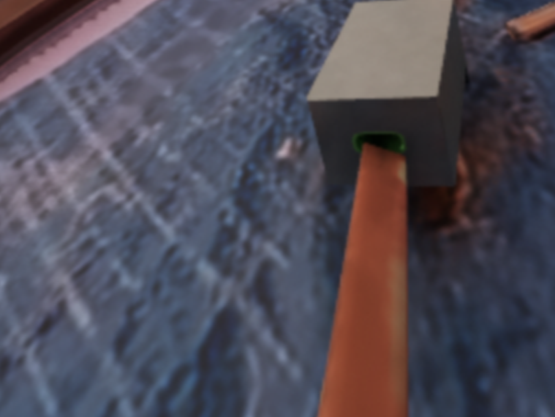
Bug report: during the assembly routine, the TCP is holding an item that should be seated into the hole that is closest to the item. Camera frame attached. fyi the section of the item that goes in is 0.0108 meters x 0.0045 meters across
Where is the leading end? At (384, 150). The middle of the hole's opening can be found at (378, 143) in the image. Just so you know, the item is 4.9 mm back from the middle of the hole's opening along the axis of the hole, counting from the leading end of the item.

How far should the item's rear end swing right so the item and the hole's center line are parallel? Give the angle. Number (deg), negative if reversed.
-5
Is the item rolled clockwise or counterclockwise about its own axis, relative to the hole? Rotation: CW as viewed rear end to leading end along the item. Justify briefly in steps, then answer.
Across its leading end, its midline runs from (363, 143) to (405, 157)
Matched to the hole, that would run from (362, 153) to (406, 148)
So it's rolled about 25° clockwise
Answer: Clockwise
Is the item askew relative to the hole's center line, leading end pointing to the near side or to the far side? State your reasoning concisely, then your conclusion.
Leading end at (384, 150)
50 mm back along its center line: (366, 331)
If it were straight, that would be at (320, 393)
The difference has a component of 61.0 px to the near side
At about 4.61 px/mm, that's 61.0 / 4.61 = 13.2 mm
Its rear end leans asin(13.2 / 50) = 15° that way, so its leading end points to the far side
Answer: Far side
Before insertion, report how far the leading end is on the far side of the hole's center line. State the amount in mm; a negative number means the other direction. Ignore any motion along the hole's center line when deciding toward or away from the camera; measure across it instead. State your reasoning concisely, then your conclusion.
Leading end at (384, 150), hole at (378, 143)
Gap along the axis ≈ 4.9 mm
Pushed straight in, it lands at (388, 136)
Its miss has a component of 9.9 px to the near side
Scale that way ≈ 3.29 px/mm
Offset = 9.9 / 3.29 = 3.0 mm
Answer: -3.0
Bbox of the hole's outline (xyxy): [355, 133, 402, 152]
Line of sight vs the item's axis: 28°
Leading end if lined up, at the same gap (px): (374, 157)
